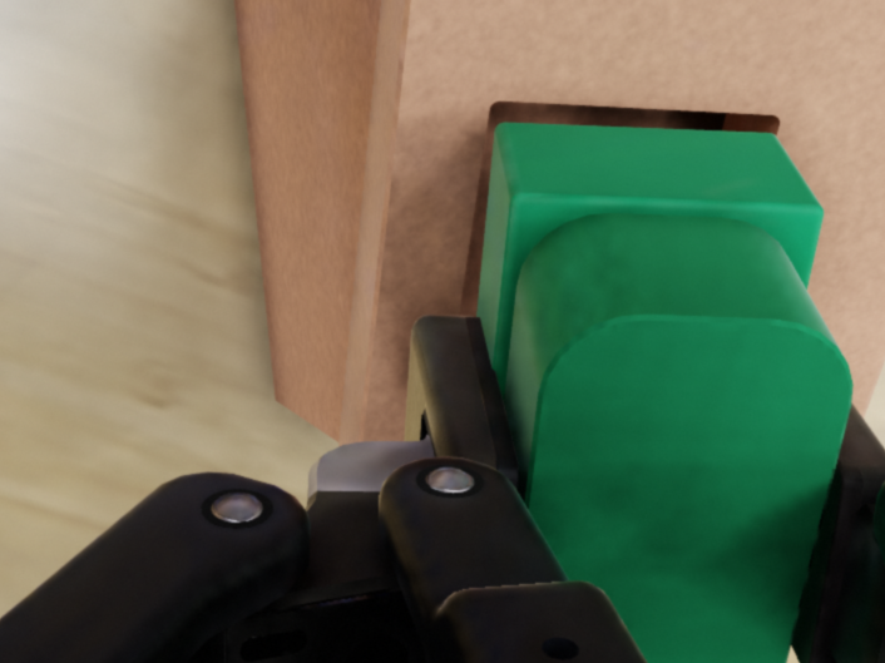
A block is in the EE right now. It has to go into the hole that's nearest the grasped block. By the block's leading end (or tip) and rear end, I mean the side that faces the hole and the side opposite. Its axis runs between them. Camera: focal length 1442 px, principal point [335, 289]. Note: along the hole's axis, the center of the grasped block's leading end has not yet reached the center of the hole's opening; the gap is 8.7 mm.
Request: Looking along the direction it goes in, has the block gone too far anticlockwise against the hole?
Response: Yes

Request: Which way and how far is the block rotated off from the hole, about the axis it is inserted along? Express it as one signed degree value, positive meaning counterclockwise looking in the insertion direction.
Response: +2°

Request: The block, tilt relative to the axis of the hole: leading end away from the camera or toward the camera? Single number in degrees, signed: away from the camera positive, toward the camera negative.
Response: 7

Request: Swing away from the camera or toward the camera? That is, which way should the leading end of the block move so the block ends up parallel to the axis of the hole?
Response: toward

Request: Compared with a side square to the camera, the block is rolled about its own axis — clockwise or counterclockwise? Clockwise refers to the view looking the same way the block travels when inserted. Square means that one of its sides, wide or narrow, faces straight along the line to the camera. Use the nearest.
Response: clockwise

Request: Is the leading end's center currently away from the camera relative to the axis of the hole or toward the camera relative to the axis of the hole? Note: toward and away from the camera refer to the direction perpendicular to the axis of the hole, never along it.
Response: toward

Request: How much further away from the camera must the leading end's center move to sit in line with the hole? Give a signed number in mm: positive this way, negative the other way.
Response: 2

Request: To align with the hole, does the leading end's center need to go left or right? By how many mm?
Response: 0 mm

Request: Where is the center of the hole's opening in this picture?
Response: [587, 338]

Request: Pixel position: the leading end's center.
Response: [600, 370]

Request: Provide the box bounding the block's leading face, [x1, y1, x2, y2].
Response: [451, 121, 778, 578]

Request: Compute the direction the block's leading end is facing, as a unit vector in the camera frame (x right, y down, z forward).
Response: [0.01, -0.48, 0.88]

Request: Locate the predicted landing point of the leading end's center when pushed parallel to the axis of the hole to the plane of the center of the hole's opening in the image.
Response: [588, 326]

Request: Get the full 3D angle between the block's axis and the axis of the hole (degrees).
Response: 7
